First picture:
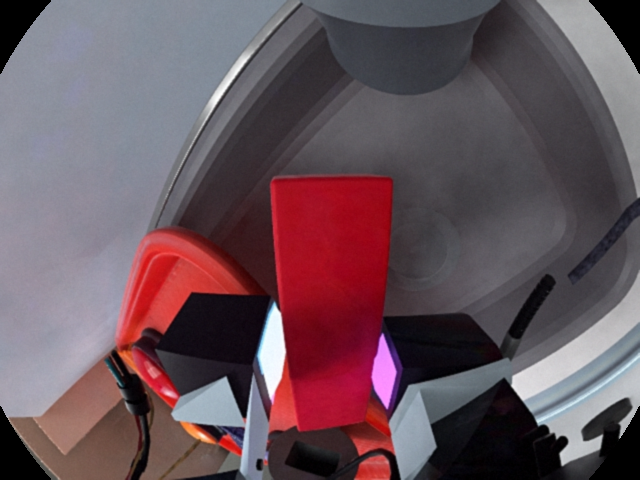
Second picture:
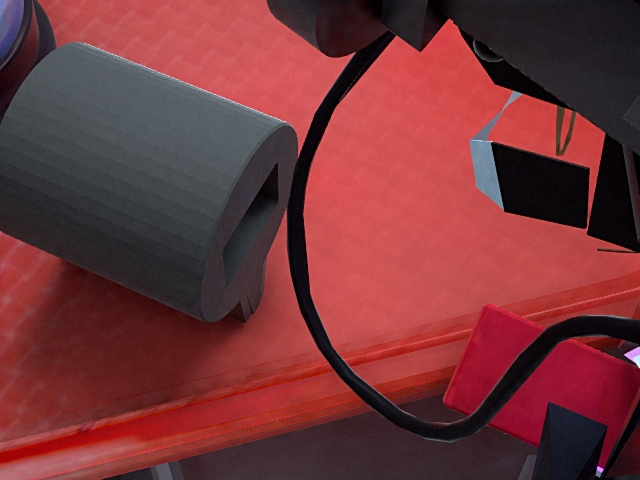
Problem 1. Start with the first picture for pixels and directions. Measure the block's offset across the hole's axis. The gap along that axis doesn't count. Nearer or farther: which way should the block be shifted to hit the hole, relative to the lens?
Nearer
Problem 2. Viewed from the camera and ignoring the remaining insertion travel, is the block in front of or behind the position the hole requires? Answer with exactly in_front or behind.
behind
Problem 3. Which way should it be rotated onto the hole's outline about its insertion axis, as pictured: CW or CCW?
CW
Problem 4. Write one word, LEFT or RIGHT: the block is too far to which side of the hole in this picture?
RIGHT
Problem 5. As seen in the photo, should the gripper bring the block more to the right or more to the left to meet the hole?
It should bring it more to the left.
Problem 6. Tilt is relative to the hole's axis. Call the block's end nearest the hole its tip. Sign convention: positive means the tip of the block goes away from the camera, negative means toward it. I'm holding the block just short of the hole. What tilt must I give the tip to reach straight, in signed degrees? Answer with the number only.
6
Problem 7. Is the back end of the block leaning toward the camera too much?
No
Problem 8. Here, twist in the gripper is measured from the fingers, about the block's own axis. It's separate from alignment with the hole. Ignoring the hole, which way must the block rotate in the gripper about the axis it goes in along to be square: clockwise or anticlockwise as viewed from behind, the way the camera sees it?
clockwise
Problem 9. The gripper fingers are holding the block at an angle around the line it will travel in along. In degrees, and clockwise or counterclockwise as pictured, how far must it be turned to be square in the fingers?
9 degrees, clockwise
